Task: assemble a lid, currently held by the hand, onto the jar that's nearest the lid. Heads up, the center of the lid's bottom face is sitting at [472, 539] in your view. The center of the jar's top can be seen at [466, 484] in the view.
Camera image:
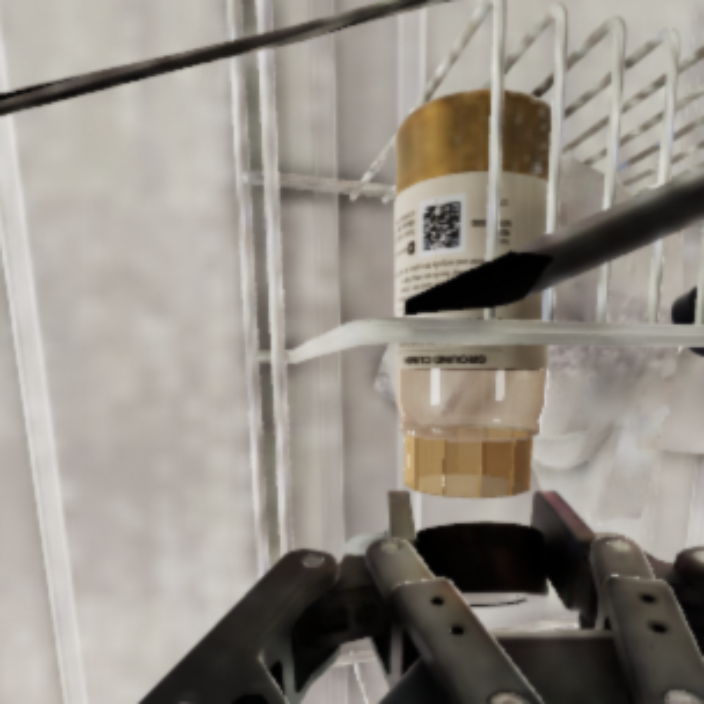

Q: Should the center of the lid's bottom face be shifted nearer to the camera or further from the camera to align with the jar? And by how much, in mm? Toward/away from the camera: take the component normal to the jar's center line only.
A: Can't tell exactly from this view: somewhere between 11 mm nearer and 5 mm further. A closer look or another angle would help.
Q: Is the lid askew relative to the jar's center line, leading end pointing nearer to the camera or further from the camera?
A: further
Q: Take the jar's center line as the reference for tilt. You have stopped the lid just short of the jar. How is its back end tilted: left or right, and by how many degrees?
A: Right, 5°
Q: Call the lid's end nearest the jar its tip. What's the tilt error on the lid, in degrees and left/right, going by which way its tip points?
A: 5° left
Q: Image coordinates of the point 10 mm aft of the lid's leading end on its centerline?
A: [474, 570]
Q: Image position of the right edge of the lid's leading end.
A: [543, 537]
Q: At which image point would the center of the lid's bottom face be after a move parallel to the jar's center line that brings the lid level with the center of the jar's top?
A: [474, 482]
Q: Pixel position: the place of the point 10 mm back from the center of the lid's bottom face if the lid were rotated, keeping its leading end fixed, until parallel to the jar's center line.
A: [471, 568]
